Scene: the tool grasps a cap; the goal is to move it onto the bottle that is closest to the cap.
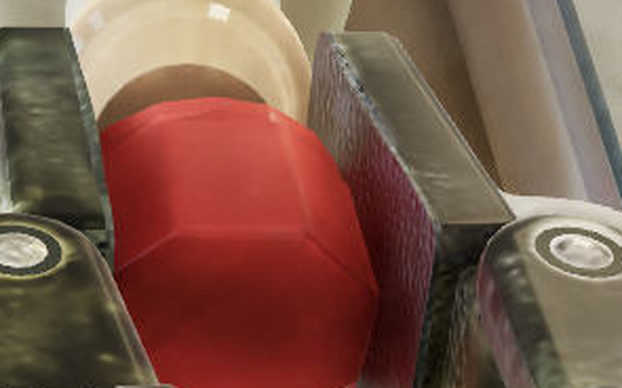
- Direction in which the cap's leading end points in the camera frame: [-0.03, -0.61, 0.79]
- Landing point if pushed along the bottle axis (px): (192, 160)
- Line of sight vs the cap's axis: 45°
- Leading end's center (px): (198, 205)
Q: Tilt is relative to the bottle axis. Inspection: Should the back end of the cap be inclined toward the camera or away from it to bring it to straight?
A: The back end should be inclined 26° toward the camera.
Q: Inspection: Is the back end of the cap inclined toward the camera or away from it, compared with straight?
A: The back end is inclined 26° away from the camera.
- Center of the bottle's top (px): (186, 158)
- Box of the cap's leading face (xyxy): [55, 95, 339, 305]
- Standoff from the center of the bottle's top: 12.6 mm
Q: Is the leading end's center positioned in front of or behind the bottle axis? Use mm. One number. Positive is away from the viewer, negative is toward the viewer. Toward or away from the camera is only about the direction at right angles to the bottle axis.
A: 0.2
